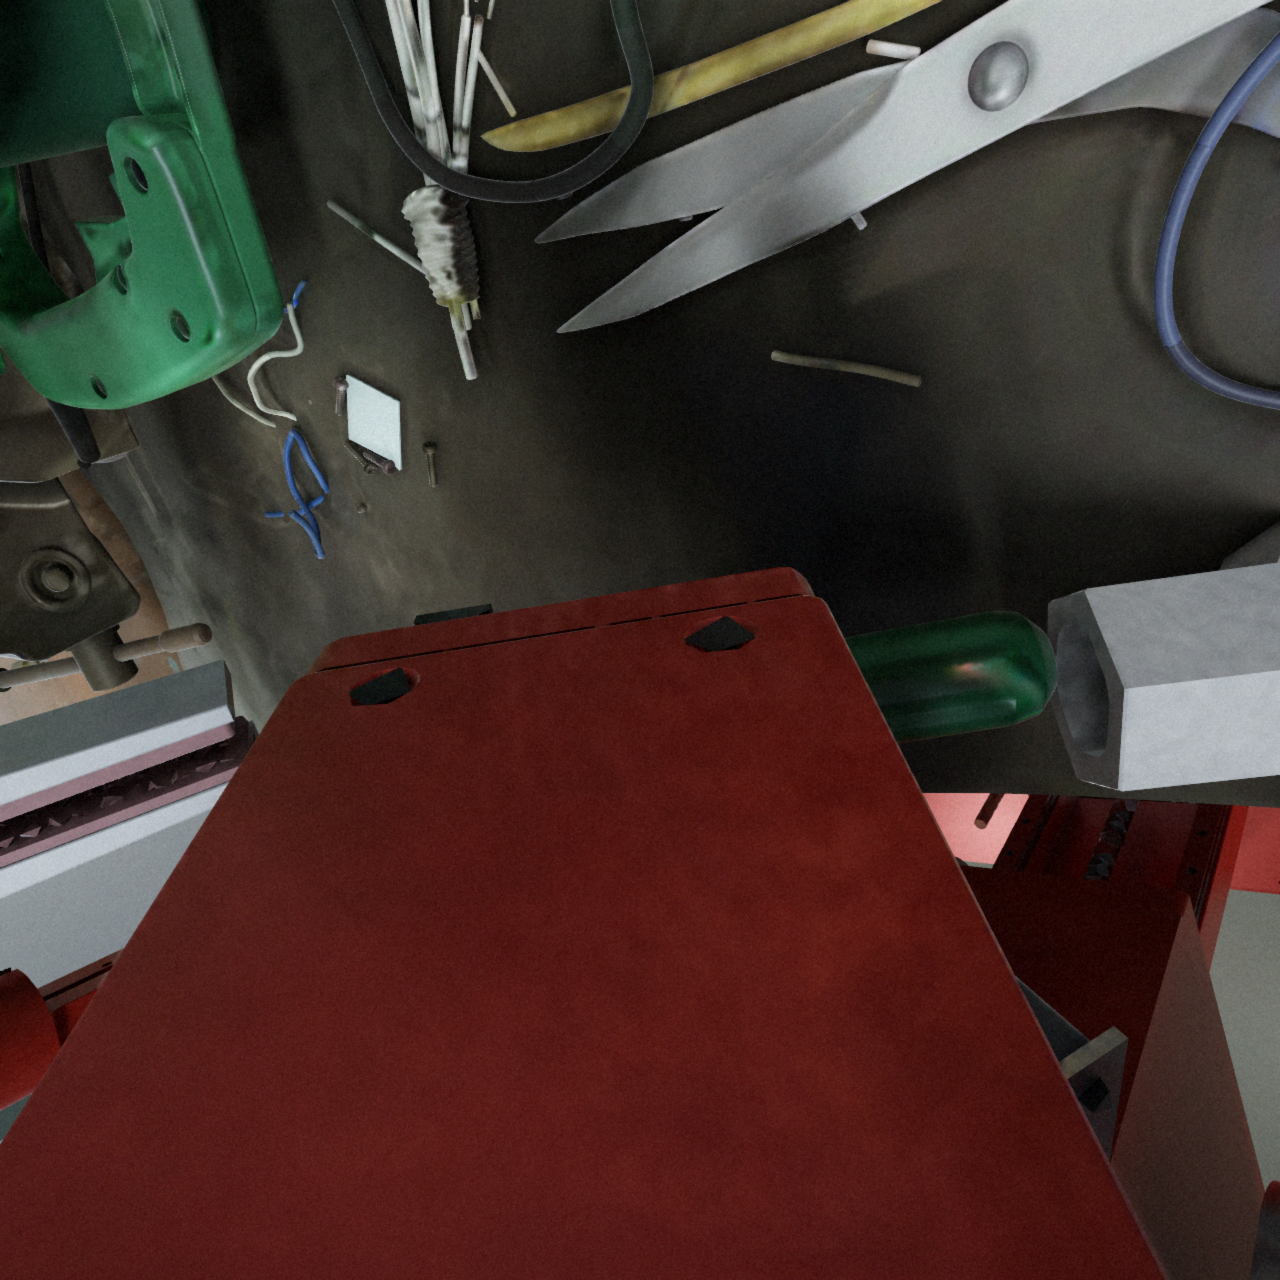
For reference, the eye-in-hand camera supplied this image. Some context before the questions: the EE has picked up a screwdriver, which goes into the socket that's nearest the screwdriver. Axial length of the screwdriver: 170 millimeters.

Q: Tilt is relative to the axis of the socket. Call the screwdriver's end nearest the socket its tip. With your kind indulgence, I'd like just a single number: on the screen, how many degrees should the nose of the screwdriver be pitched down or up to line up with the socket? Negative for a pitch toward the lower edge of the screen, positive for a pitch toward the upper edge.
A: -2°

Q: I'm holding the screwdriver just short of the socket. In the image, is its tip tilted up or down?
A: Up

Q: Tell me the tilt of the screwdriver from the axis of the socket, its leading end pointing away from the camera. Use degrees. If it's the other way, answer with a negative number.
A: 4

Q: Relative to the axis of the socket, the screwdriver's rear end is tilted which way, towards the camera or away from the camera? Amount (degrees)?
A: Towards, 4°

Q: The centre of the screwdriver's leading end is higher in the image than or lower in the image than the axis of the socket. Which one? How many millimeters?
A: Higher, 7.4 mm

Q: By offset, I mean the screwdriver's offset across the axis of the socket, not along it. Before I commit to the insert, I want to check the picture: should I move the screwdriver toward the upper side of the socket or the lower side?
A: Move it toward the lower side in the picture.

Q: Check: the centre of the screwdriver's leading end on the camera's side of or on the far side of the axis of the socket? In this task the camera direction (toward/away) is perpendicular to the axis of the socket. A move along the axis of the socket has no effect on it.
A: Far side

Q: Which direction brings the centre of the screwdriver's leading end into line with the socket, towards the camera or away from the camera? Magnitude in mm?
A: Towards, 4.3 mm
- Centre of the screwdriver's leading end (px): (1048, 660)
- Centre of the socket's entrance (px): (1080, 689)
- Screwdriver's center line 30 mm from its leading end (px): (914, 681)
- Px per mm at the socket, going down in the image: 4.6
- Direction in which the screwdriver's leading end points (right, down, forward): [0.98, -0.17, -0.07]
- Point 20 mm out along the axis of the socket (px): (986, 701)
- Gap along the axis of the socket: 4.3 mm
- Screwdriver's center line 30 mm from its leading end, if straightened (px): (912, 677)
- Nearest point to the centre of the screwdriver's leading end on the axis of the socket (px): (1060, 692)
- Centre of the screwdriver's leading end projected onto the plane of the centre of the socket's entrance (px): (1068, 657)
